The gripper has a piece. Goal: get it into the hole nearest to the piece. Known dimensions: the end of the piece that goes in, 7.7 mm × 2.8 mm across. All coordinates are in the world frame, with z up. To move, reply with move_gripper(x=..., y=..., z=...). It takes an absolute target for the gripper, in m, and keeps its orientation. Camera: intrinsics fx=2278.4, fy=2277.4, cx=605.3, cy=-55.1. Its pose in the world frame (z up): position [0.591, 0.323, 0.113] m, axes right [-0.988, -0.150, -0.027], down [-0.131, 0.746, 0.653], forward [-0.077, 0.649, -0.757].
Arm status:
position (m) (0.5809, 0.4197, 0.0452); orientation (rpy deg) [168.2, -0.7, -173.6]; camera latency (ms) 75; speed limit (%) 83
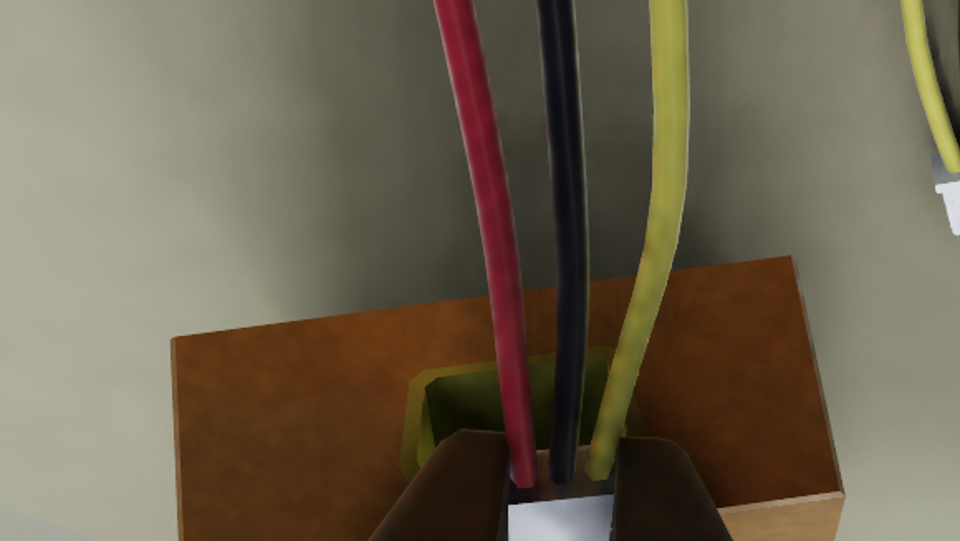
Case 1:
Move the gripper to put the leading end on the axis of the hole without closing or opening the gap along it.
move_gripper(x=0.5833, y=0.4185, z=0.0398)
